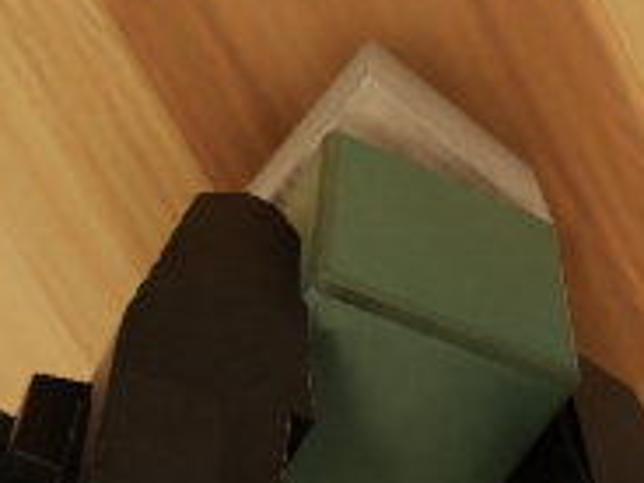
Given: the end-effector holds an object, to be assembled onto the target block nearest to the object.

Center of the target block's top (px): (386, 244)
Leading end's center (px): (387, 269)
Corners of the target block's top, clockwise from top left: (366, 74), (558, 230), (406, 400), (215, 258)
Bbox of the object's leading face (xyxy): [224, 120, 558, 398]
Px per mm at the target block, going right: 8.1
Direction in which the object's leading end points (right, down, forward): [-0.06, -0.57, 0.82]
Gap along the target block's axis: 8 mm
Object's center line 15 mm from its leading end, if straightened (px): (386, 316)
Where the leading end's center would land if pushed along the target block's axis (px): (387, 247)
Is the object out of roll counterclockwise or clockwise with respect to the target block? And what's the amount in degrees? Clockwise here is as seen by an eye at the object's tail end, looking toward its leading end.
13 deg counterclockwise
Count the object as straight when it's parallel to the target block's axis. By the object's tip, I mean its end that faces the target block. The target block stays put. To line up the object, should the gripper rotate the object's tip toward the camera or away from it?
Rotate the tip 16° away from the camera.
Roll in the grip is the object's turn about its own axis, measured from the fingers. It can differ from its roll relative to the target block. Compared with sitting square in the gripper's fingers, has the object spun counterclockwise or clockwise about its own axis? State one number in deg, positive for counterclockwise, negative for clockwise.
+2
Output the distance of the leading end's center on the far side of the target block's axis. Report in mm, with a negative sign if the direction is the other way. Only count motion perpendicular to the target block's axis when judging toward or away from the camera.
0
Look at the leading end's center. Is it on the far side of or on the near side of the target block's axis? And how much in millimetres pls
0 mm
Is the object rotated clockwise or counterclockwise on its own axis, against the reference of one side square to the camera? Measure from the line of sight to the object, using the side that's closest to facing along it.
Clockwise
